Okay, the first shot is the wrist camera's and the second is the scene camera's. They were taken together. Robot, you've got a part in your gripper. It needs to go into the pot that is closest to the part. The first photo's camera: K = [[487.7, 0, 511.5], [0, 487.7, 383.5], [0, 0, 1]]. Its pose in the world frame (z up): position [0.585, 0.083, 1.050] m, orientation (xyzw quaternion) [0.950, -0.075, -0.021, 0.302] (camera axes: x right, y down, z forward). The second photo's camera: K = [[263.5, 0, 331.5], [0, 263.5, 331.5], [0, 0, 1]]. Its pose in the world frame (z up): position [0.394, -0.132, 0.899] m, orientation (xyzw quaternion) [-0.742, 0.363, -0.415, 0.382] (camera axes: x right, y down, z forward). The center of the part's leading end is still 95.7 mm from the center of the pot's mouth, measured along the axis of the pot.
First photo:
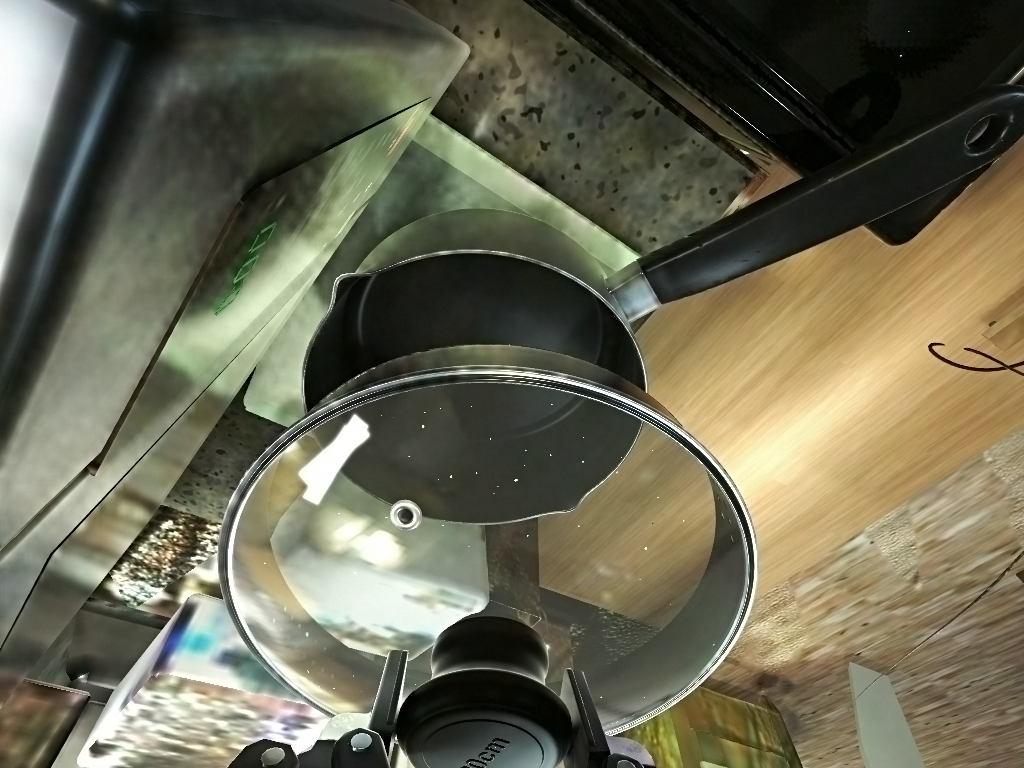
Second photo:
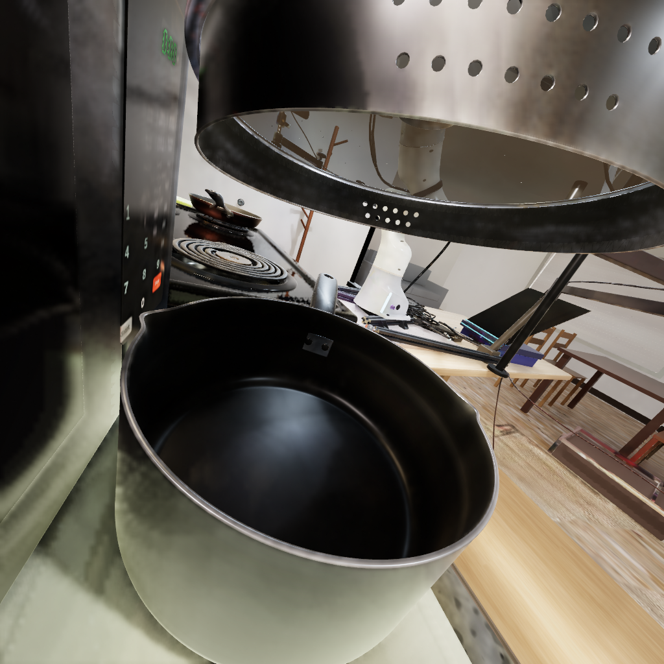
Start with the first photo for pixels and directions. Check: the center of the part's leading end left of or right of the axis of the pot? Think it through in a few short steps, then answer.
Leading end at (493, 549), pot at (478, 413)
Gap along the axis ≈ 95.7 mm
Pushed straight in, it lands at (497, 414)
Its miss has a component of 19.7 px right
Scale that way ≈ 1.65 px/mm
Offset = 19.7 / 1.65 = 11.9 mm
Answer: Right
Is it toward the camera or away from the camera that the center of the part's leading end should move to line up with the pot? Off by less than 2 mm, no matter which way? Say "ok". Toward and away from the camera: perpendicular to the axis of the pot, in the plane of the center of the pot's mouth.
ok
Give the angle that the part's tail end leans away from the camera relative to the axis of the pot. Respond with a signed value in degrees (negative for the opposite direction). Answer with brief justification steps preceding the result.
If it were straight, the part would be seen about 54° from end-on
It's seen about 45° from end-on
Its tail end leans 54 - 45 = 9° toward the camera, so its leading end points away from the camera
Answer: -9
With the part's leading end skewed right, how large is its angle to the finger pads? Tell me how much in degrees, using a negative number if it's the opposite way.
0
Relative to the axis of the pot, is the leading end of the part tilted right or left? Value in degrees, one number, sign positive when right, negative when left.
1
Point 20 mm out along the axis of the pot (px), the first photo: (476, 435)
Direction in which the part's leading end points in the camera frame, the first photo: [0.00, -0.44, 0.90]
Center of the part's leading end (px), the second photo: (402, 215)
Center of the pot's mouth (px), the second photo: (329, 366)
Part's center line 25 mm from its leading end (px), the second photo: (417, 162)
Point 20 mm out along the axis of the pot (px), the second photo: (340, 339)
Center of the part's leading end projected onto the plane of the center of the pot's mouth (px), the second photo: (340, 362)
